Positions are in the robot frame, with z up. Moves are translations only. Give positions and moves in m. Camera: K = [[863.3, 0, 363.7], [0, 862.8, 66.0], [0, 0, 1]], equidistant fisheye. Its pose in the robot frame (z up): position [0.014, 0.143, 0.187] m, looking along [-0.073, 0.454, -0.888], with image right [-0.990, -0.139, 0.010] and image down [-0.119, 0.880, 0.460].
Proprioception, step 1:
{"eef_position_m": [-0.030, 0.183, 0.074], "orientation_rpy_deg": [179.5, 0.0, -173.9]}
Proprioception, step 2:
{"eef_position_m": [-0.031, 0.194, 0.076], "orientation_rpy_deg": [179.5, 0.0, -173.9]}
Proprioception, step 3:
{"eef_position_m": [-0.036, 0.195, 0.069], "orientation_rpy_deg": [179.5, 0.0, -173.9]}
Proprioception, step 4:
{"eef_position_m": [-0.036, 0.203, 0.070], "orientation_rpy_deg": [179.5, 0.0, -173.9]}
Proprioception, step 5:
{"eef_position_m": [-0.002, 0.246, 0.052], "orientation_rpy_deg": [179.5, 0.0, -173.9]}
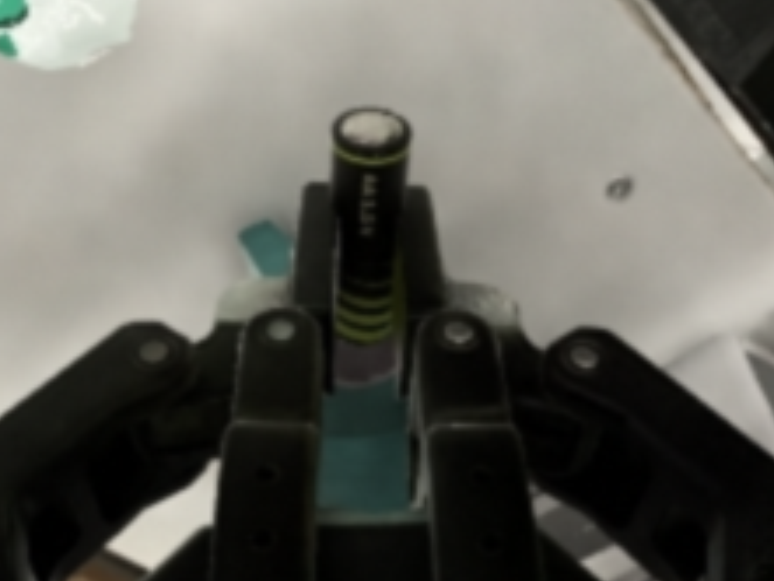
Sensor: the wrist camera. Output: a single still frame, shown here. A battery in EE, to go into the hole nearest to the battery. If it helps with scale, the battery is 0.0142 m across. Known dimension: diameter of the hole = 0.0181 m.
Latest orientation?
[179.5, 0.0, -173.9]

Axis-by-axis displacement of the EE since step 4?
[0.034, 0.043, -0.018]

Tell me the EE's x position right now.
-0.002
